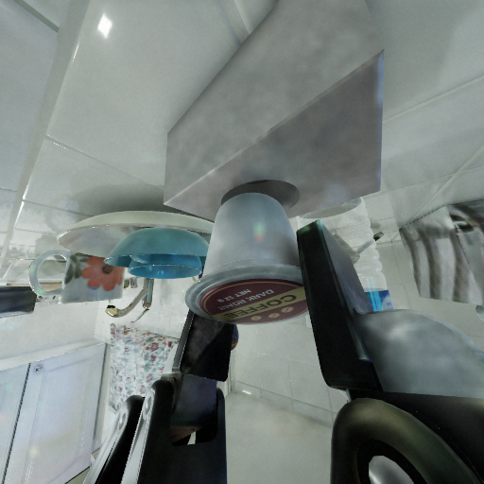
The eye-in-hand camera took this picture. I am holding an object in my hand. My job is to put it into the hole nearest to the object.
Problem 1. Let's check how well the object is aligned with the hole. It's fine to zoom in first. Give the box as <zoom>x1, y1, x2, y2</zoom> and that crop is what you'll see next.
<zoom>140, 130, 380, 370</zoom>
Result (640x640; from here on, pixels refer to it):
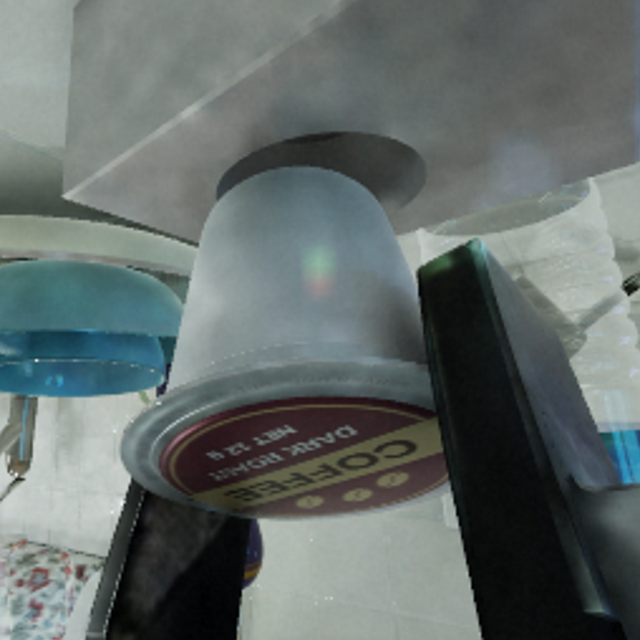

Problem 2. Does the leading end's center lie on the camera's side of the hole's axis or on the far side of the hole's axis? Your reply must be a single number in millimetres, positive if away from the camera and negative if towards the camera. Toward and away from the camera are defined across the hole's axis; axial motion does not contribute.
3

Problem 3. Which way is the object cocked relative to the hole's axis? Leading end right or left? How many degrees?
1.1 degrees left

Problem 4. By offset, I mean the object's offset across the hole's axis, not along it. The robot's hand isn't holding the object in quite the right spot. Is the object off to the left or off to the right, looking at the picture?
It's off to the left.

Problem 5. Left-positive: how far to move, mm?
-6 mm

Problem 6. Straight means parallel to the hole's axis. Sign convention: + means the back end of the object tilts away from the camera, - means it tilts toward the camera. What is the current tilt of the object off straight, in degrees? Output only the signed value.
-27.4

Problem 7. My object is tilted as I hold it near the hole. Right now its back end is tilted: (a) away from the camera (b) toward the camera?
b

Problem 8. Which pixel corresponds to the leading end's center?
[294, 244]

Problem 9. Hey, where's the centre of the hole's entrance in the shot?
[319, 195]

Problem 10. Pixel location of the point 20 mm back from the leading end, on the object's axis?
[300, 320]

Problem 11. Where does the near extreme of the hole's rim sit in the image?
[318, 133]

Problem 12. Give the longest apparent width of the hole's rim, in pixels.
213

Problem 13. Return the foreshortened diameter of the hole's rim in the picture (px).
100

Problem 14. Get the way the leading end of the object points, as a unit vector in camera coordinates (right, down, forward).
[-0.02, -0.75, 0.66]

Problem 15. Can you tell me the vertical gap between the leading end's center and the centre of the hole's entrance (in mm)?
9

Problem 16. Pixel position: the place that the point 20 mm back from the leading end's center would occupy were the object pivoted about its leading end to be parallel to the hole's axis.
[302, 341]

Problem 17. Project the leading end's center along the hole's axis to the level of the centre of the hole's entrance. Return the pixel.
[291, 205]

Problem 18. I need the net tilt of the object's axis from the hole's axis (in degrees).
27.4
